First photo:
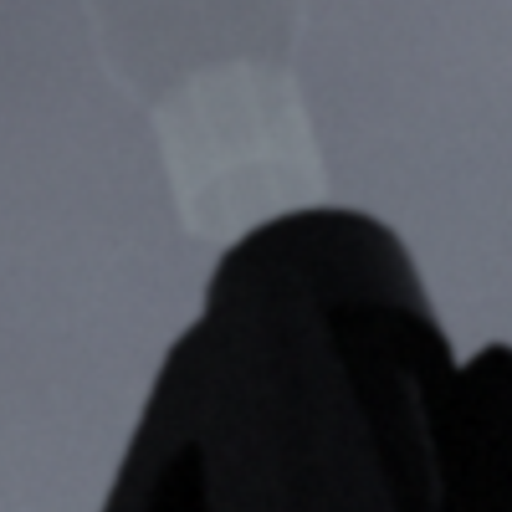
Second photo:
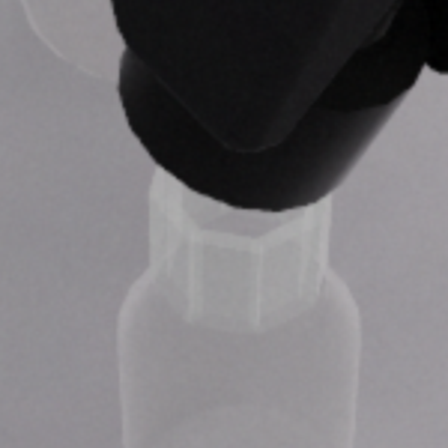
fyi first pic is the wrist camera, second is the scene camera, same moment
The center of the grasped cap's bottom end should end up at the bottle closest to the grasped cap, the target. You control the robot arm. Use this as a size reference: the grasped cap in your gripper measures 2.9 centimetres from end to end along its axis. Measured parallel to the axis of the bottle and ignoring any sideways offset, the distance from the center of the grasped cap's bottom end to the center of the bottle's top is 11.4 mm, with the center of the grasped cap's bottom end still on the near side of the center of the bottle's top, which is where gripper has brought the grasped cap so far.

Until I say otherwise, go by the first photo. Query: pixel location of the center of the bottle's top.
x=252, y=199
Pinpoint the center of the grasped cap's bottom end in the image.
x=310, y=296
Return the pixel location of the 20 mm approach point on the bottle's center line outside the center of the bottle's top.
x=311, y=391
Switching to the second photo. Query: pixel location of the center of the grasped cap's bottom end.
x=241, y=106
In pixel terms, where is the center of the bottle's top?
x=243, y=181
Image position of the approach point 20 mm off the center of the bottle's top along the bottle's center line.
x=244, y=2
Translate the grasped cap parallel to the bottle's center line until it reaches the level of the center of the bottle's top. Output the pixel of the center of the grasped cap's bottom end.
x=240, y=204
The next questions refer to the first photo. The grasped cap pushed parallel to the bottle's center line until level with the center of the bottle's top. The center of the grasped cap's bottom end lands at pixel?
x=277, y=190
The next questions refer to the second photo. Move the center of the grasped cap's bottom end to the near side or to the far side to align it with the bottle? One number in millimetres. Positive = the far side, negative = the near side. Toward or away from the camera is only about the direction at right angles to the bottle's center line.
2.3
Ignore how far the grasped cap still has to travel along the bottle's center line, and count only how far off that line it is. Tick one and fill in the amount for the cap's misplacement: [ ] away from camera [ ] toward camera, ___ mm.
Toward camera, 2.3 mm
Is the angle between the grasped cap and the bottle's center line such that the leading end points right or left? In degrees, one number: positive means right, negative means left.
-20.7
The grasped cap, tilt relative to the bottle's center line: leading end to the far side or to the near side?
Far side
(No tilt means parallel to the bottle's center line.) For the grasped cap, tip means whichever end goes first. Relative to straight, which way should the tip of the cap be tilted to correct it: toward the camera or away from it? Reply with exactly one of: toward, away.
toward
